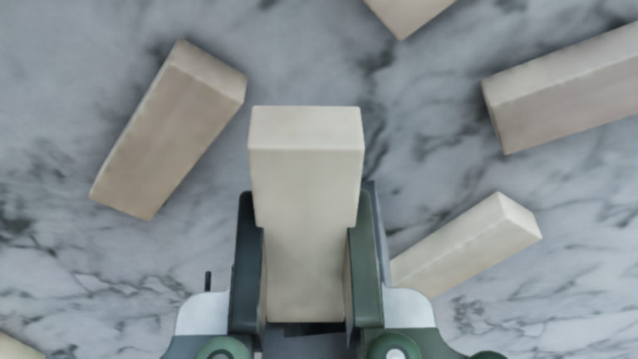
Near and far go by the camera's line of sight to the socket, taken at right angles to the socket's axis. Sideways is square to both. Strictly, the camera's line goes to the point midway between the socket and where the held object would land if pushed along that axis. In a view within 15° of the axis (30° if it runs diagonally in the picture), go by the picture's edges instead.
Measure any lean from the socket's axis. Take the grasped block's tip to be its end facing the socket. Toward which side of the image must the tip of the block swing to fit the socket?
Right
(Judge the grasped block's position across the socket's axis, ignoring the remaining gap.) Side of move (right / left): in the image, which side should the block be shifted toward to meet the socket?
Right
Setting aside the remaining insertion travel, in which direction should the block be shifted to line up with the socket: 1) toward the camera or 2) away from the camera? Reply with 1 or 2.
1
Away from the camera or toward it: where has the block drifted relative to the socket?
Away from it
